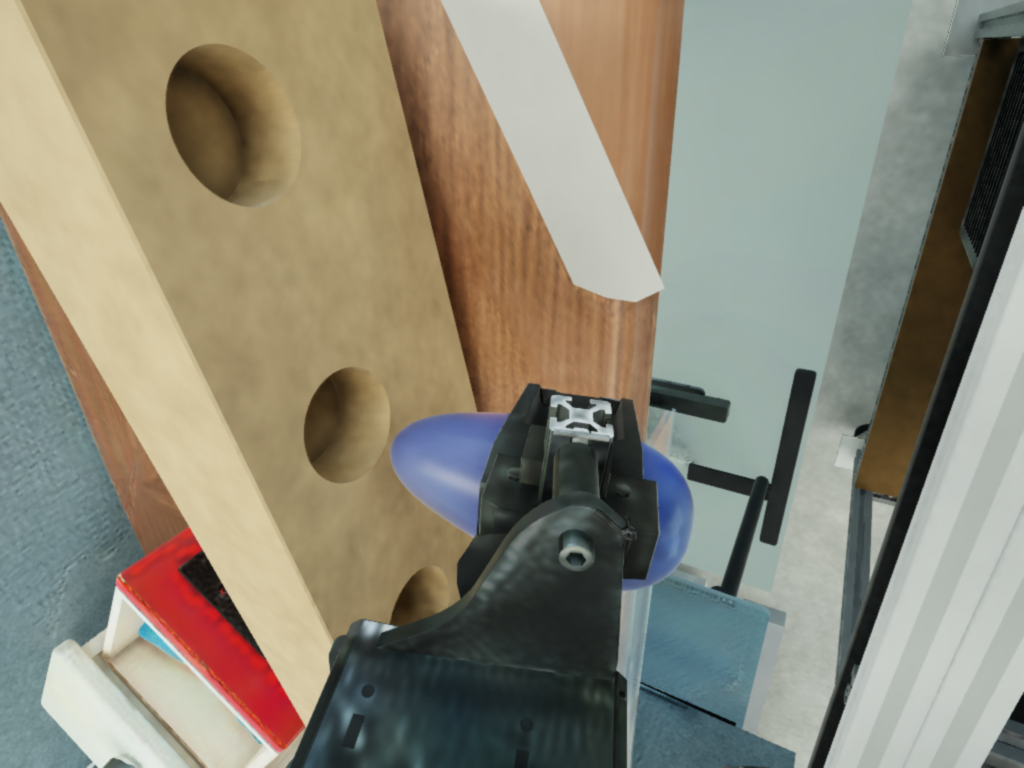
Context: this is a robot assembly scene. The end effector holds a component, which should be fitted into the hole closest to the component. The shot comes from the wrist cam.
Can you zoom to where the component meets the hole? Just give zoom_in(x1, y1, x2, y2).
zoom_in(190, 160, 760, 730)
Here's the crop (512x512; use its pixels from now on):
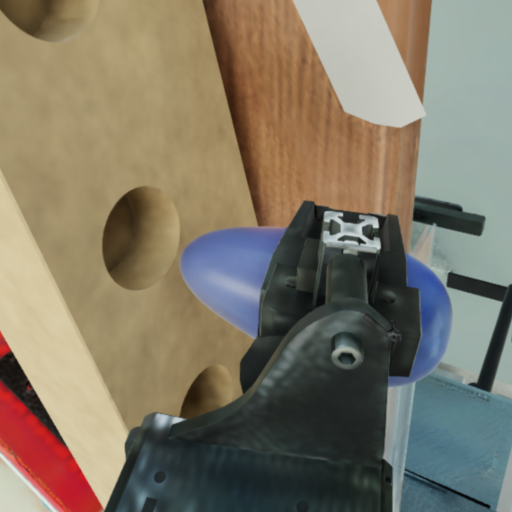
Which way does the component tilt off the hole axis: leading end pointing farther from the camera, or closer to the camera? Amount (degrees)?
12° closer
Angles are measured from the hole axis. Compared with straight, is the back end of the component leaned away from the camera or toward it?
Away from the camera
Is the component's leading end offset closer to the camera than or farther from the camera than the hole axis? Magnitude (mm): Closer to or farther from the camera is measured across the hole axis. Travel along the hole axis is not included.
2 mm farther
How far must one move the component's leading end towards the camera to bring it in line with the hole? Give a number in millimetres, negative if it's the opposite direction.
2
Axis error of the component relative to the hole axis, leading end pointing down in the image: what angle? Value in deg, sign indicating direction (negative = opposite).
-6
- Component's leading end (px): [183, 255]
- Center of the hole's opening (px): [144, 238]
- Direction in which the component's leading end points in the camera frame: [-0.92, -0.23, 0.31]
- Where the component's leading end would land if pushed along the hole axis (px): [147, 249]
